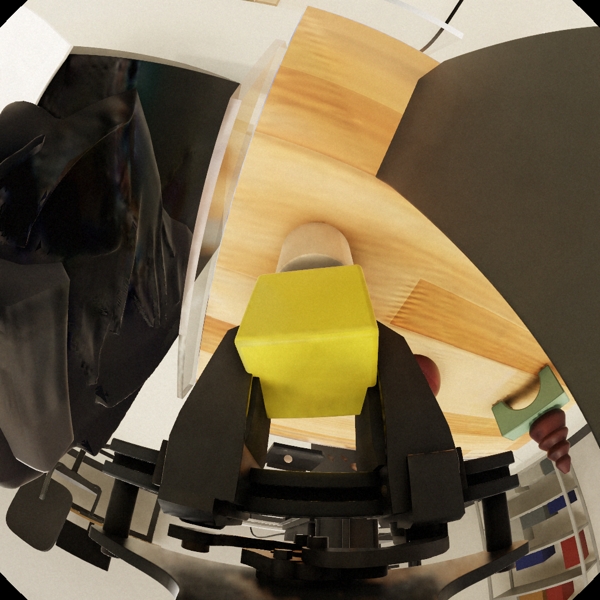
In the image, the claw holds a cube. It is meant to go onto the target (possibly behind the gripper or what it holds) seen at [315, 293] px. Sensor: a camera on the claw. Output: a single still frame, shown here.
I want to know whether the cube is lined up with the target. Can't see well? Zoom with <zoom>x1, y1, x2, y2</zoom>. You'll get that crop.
<zoom>210, 200, 420, 410</zoom>
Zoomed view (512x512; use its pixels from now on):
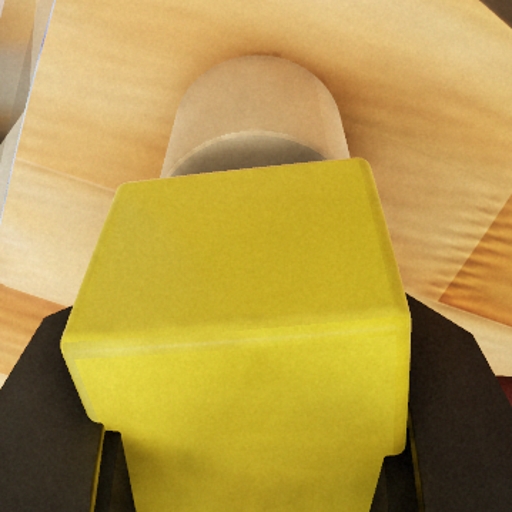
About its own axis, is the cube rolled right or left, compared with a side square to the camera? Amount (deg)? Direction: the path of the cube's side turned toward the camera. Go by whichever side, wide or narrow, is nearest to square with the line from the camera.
8° left
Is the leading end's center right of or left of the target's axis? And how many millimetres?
0.0 mm
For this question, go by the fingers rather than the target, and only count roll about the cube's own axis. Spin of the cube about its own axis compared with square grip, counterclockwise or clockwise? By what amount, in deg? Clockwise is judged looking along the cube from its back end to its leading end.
8° counterclockwise
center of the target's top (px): (257, 227)
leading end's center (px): (256, 270)
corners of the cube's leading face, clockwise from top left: (116, 178), (368, 151), (374, 347), (166, 364)
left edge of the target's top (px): (151, 226)
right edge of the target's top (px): (362, 228)
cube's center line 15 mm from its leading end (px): (254, 353)
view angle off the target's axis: 34°
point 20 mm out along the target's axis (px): (255, 326)
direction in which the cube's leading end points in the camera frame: [0.06, -0.56, 0.83]
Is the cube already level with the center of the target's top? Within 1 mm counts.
no
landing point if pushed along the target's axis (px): (257, 227)
